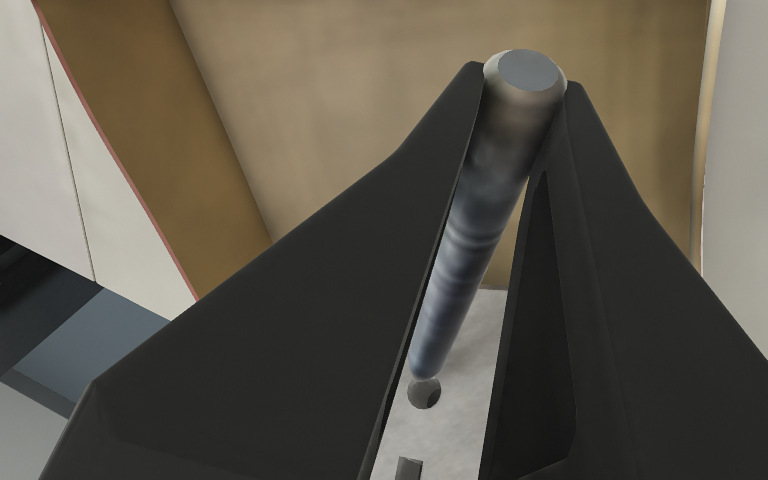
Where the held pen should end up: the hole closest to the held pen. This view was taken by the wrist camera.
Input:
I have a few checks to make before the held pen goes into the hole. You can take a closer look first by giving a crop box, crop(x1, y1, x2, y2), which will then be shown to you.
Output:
crop(320, 250, 510, 440)
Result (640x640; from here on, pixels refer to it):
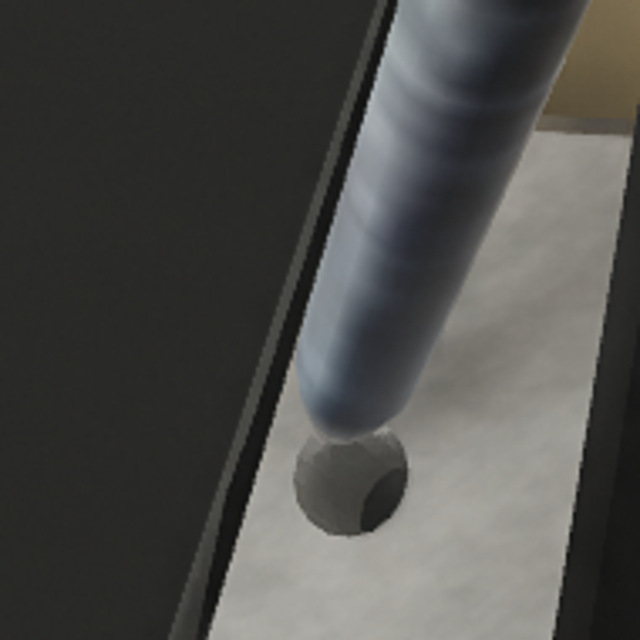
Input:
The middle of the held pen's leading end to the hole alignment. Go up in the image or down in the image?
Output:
down
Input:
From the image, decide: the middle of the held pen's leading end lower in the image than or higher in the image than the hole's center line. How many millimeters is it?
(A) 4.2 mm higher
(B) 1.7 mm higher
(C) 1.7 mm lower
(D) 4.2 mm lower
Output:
A
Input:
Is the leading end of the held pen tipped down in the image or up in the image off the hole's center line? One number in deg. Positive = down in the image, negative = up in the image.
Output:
1
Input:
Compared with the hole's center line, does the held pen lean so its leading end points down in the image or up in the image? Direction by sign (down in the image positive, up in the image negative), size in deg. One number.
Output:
1
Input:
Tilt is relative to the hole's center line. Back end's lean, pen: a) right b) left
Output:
a
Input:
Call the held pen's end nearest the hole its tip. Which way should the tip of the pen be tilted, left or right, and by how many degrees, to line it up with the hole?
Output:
Right, 26 degrees
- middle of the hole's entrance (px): (350, 475)
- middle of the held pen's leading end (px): (339, 416)
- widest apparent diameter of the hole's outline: 125 px
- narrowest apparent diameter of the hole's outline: 112 px
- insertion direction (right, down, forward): [0.39, 0.46, 0.80]
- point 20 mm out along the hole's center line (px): (287, 429)
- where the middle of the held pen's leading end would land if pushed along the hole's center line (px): (364, 436)
